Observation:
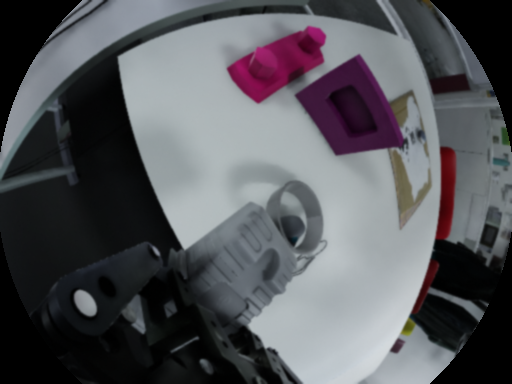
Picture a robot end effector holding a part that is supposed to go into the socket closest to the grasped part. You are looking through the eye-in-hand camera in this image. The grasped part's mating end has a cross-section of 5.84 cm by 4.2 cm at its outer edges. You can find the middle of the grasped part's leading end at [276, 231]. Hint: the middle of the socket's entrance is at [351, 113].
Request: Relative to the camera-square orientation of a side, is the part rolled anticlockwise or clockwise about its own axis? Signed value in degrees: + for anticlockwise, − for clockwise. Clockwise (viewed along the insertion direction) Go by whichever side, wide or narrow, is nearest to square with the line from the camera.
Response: -29
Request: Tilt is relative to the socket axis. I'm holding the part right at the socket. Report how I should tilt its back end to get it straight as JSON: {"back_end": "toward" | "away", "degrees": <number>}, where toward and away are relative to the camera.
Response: {"back_end": "away", "degrees": 2}
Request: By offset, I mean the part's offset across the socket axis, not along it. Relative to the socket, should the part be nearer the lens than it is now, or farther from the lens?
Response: Nearer
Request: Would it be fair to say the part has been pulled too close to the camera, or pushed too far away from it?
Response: pushed
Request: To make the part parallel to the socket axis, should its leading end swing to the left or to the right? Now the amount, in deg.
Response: 8° left
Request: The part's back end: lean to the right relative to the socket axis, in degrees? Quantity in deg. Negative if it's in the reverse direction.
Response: -8
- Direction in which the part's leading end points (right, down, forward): [0.77, -0.58, 0.26]
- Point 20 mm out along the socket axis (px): [345, 120]
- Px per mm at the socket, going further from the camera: 0.7
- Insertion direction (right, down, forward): [0.68, -0.69, 0.25]
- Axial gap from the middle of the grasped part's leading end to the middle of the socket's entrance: 156.0 mm
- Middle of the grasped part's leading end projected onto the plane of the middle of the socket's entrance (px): [359, 126]
